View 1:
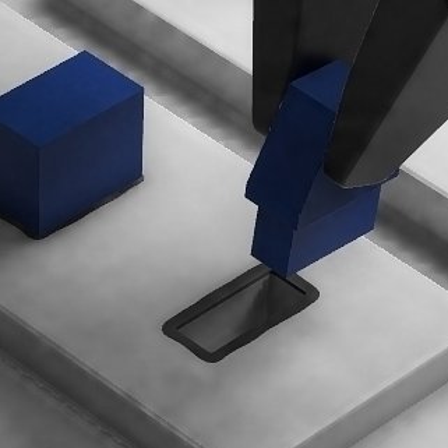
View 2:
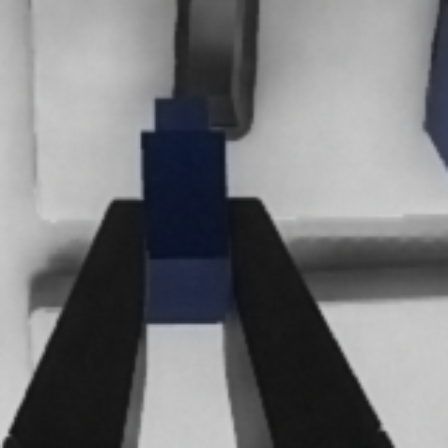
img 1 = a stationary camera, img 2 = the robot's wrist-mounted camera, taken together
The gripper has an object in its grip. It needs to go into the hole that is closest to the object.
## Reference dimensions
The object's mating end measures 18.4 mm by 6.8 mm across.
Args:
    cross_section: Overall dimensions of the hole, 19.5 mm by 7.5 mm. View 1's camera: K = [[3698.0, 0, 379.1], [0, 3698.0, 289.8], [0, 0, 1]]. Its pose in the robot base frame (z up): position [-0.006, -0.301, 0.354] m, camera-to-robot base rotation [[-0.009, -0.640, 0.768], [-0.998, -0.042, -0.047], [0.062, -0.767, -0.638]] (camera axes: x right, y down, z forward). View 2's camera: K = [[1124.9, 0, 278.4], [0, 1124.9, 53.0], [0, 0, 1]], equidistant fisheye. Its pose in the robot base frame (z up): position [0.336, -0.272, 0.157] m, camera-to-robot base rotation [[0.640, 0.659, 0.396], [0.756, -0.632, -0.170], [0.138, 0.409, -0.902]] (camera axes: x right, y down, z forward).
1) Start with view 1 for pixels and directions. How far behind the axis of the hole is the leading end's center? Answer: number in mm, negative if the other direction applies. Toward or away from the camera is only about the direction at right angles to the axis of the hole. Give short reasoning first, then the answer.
View 1: leading end at (312, 241), hole at (241, 310)
View 2: leading end at (180, 158), hole at (214, 64)
Let g be the gap along the axis, d the offset away from view 1's camera, and s the offset to the right in view 1
s ≈ 9.3 mm
In view 1 it looks 10.1 mm out along the axis: 0.76 g + 0.64 d - 0.01 s = 10.1
In view 2 it looks -6.8 mm across the axis (right is positive): 0.49 d - 0.87 s = -6.8
Solving: g = 11.2 mm, d = 2.6 mm
Answer: 2.6
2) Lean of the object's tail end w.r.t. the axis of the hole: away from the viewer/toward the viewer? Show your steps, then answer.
If it were straight, the object would be seen about 51° from end-on
It's seen about 53° from end-on
Its tail end leans 53 - 51 = 2° away from the viewer, so its leading end points toward the viewer
Answer: Away
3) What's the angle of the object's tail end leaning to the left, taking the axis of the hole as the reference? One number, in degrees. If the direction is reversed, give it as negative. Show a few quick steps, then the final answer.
Leading end at (312, 241)
20 mm back along its center line: (332, 125)
If it were straight, that would be at (319, 127)
The difference has a component of 12.3 px to the right
At about 7.35 px/mm, that's 12.3 / 7.35 = 1.7 mm
Its tail end leans asin(1.7 / 20) = 5° that way, so its leading end points to the left
Answer: -5
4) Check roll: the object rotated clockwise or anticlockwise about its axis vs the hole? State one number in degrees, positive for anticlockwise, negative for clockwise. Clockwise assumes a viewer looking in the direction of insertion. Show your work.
Across its leading end, its midline runs from (294, 230) to (330, 253)
Matched to the hole, that would run from (295, 229) to (329, 254)
So it's rolled about 2° anticlockwise
Answer: 2
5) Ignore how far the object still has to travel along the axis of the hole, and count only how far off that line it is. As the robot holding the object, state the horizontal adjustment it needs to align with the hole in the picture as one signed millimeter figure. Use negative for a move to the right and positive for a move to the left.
+9.3 mm
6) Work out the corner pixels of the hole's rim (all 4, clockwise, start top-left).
(173, 328), (271, 268), (308, 293), (211, 354)
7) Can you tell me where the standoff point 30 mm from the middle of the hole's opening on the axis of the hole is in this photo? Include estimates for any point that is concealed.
(250, 141)
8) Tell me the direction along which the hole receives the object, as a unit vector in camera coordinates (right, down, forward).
[-0.06, 0.77, 0.64]
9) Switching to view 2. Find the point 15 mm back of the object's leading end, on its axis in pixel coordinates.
(183, 229)
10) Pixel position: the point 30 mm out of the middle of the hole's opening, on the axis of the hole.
(238, 176)
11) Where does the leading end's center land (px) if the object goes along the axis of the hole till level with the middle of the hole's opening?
(176, 119)
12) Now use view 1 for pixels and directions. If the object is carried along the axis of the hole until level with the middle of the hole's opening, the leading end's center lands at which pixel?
(308, 302)
